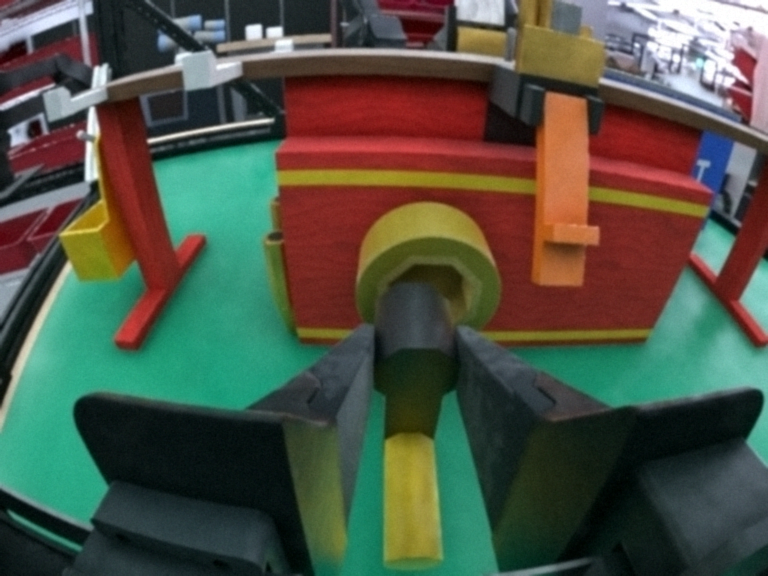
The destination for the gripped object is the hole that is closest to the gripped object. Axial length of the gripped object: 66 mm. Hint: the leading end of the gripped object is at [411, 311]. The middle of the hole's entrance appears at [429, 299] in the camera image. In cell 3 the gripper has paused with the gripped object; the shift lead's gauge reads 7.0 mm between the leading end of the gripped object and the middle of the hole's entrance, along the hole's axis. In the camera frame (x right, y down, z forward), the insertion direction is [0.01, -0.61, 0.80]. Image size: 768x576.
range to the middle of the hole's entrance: 12.5 cm
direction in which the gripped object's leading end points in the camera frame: [0.00, -0.58, 0.81]
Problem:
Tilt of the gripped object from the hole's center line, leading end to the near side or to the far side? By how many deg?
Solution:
far side, 1 degree
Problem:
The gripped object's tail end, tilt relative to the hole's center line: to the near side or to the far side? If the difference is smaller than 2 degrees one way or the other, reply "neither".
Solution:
neither
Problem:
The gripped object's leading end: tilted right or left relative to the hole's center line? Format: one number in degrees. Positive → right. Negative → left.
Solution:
-1
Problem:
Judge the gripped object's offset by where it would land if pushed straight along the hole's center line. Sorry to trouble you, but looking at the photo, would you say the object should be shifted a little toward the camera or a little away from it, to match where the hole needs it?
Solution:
away
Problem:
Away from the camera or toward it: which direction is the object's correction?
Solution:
Away from the camera.
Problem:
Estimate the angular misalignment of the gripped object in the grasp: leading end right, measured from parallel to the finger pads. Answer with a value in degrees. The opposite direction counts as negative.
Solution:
0
